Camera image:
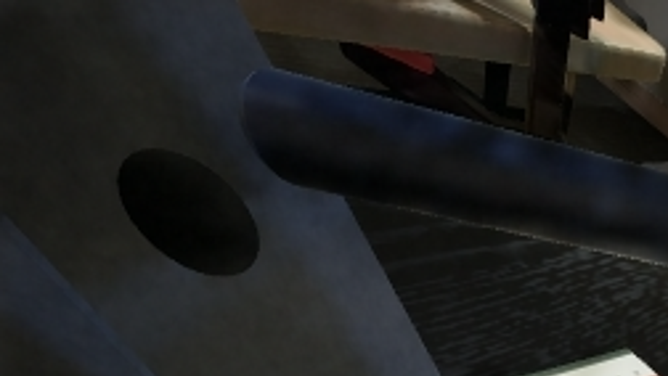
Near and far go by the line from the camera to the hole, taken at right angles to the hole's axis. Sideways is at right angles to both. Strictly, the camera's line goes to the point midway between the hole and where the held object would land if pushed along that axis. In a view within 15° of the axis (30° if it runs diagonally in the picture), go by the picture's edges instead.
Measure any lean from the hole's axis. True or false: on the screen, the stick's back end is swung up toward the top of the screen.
False
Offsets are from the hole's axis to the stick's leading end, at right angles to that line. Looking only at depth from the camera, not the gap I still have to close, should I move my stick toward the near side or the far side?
Toward the far side.
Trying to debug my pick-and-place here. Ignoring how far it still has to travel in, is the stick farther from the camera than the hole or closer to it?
Closer
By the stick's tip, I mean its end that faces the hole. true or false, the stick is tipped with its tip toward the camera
true
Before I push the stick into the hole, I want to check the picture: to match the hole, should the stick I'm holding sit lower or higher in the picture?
lower
